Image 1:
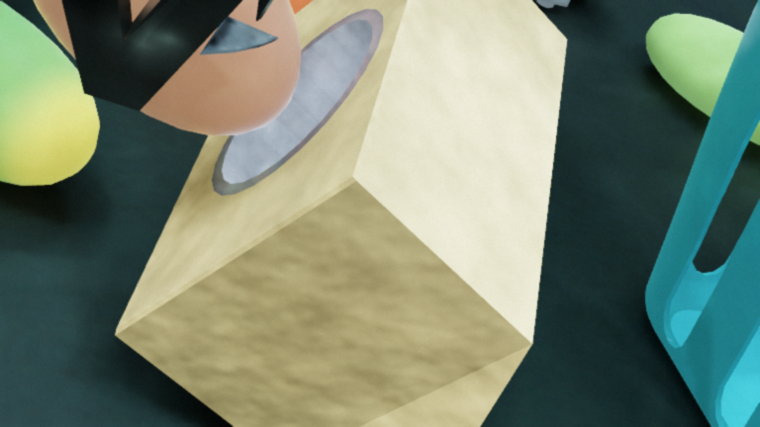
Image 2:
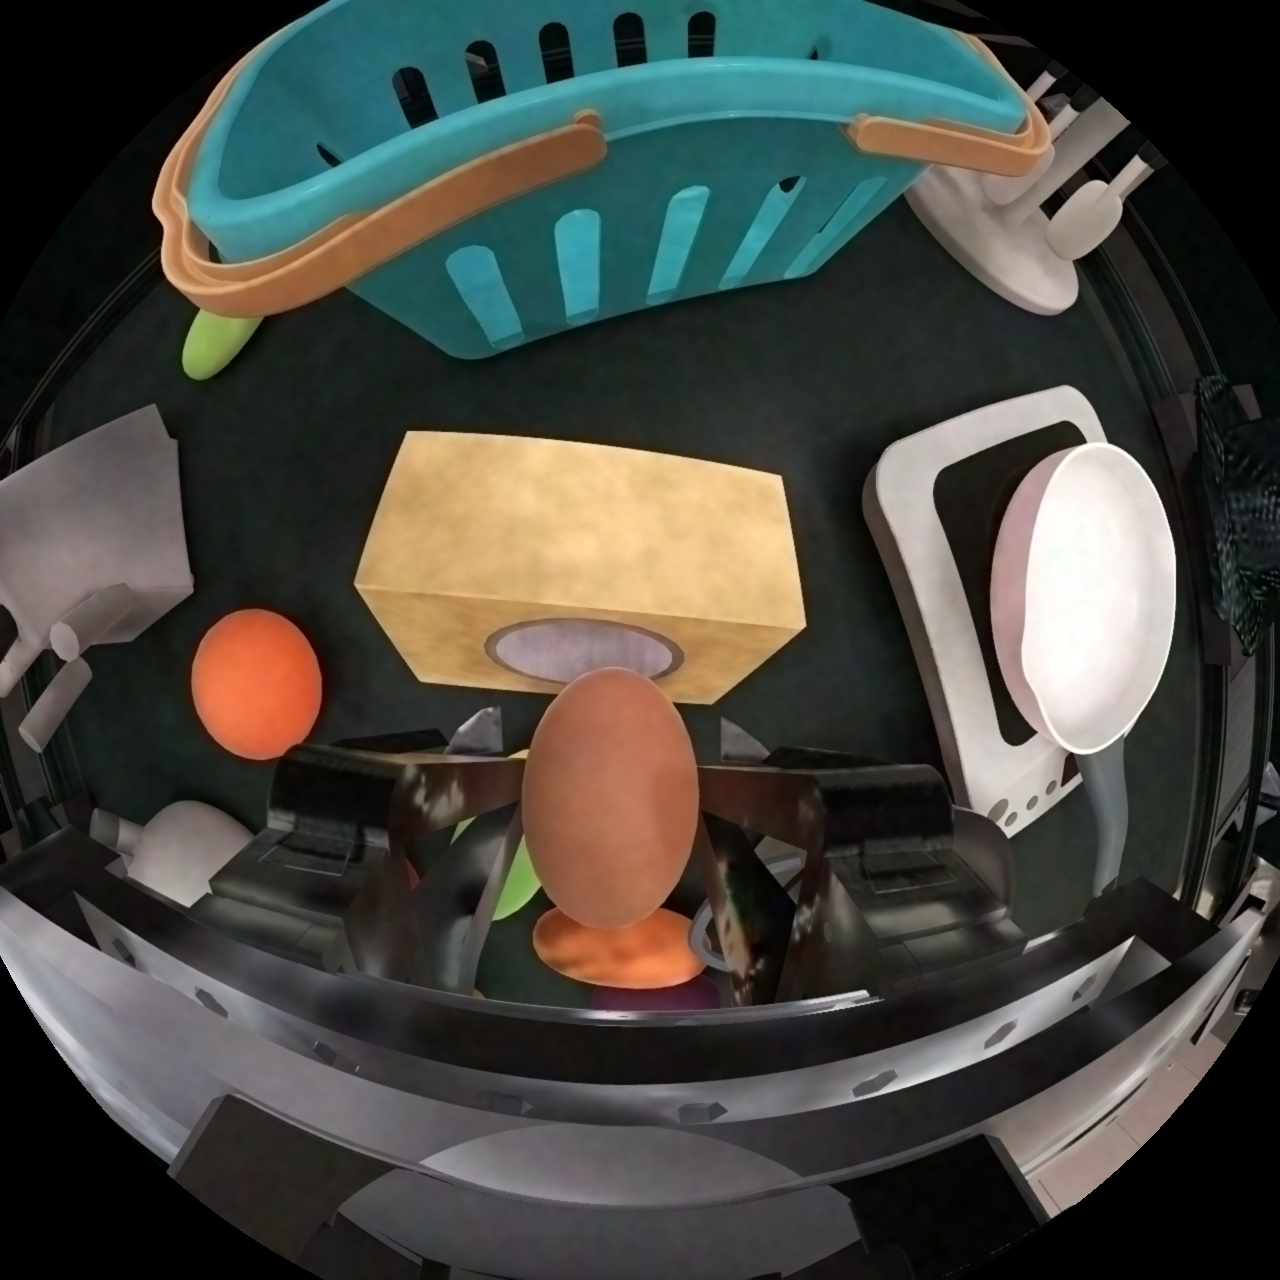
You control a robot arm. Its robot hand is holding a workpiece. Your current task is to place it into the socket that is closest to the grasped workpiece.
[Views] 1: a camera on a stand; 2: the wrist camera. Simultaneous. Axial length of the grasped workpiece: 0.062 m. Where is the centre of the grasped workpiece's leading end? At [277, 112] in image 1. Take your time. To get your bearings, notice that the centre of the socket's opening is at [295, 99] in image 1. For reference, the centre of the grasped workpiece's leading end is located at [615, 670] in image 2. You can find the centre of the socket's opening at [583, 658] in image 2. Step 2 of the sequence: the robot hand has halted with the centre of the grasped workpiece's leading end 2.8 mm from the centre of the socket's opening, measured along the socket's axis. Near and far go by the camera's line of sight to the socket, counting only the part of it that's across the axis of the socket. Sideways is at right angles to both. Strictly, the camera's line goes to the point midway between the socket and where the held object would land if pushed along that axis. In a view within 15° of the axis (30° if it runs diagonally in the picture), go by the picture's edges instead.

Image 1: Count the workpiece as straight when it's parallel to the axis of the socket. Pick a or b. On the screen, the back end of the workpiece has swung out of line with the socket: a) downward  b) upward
b
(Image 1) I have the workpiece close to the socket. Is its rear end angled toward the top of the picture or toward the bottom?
Top
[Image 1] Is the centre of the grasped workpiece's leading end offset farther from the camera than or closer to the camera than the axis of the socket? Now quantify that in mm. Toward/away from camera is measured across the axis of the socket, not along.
6.8 mm closer
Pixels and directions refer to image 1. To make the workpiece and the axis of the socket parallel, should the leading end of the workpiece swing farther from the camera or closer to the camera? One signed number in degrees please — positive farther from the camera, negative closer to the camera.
-1
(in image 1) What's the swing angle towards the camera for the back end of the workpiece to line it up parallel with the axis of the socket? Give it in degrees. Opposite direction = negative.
-1
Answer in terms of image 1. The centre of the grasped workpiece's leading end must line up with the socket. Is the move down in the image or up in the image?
up
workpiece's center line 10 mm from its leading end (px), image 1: [241, 75]
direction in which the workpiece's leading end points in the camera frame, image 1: [0.63, 0.66, 0.40]
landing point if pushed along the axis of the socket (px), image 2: [616, 660]
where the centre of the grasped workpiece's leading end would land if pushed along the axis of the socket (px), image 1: [287, 122]
